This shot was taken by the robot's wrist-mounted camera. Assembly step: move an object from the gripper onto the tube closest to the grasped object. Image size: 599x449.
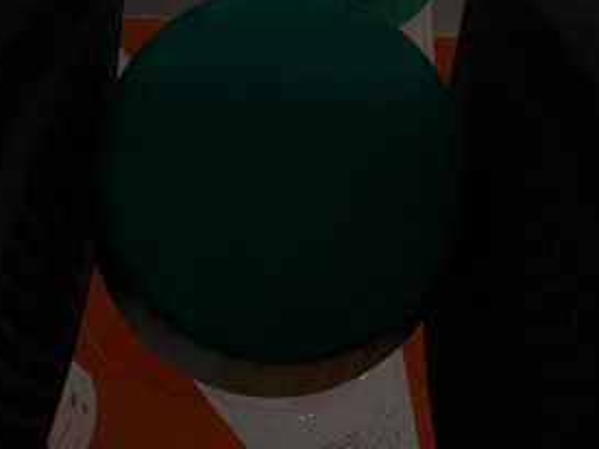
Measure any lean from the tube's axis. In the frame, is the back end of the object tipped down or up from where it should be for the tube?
down
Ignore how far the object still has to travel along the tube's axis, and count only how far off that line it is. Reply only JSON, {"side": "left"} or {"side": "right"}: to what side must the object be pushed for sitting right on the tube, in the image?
{"side": "left"}
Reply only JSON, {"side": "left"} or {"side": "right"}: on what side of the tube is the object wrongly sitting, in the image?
{"side": "right"}
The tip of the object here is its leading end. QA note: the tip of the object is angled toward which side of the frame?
Left
